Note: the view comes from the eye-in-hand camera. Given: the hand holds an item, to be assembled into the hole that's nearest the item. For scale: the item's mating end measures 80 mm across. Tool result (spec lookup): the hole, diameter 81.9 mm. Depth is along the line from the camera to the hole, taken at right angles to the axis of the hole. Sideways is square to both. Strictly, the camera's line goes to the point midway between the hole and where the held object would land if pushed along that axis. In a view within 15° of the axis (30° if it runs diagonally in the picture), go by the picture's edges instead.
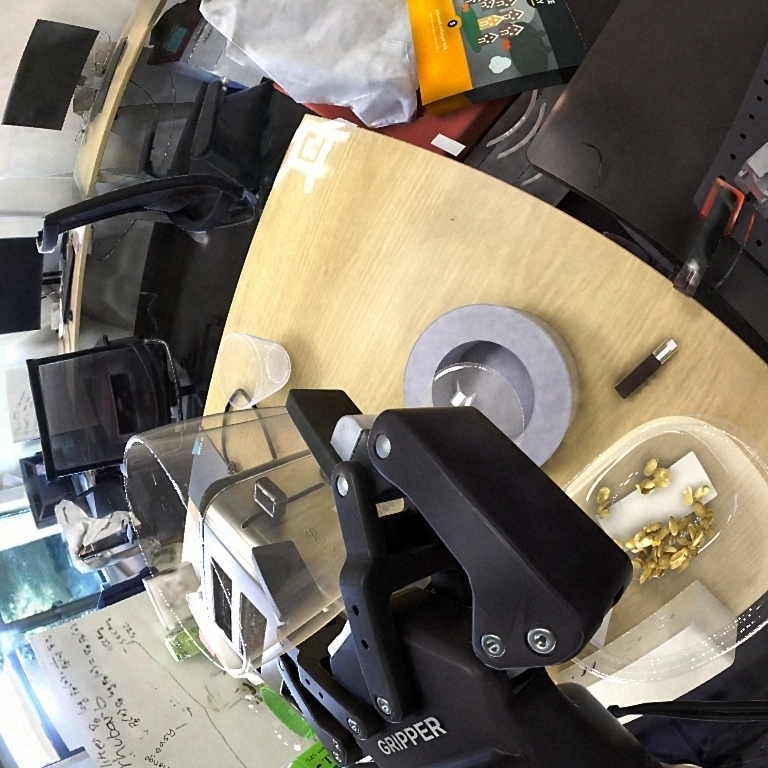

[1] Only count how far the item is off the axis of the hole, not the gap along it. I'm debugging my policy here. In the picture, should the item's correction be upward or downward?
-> Upward
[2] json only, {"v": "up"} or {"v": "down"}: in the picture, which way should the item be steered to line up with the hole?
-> {"v": "up"}
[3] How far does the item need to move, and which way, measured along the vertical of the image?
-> 11 mm toward the top
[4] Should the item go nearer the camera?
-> Yes
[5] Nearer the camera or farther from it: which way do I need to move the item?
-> Nearer the camera.
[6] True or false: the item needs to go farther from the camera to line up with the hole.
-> False
